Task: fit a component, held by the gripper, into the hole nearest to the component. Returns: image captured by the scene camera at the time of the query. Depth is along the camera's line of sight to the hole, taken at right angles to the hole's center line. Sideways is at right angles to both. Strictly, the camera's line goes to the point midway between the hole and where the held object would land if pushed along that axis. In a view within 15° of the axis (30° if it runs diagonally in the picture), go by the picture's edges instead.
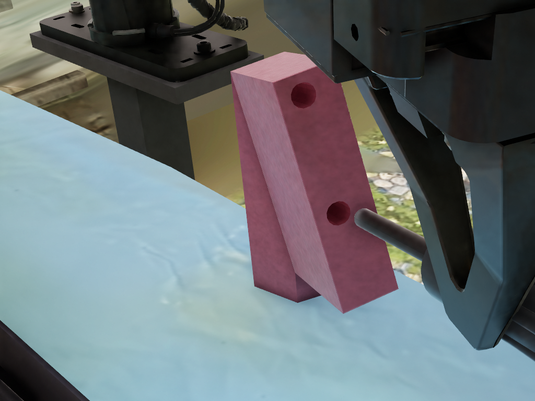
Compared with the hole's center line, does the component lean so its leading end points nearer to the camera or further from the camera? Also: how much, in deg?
1 deg nearer
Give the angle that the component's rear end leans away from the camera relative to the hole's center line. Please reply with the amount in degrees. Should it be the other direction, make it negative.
1
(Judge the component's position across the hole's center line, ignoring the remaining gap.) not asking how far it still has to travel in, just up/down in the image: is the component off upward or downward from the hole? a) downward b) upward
b
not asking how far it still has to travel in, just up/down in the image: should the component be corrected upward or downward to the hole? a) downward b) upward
a
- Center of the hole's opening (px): [338, 213]
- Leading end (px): [361, 216]
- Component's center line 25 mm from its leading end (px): [398, 237]
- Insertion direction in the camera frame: [-0.31, -0.21, 0.92]
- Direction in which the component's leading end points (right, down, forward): [-0.33, -0.22, 0.92]
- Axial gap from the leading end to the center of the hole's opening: 17 mm
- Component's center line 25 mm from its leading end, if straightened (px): [396, 236]
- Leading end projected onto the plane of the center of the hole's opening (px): [340, 205]
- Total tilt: 1 deg
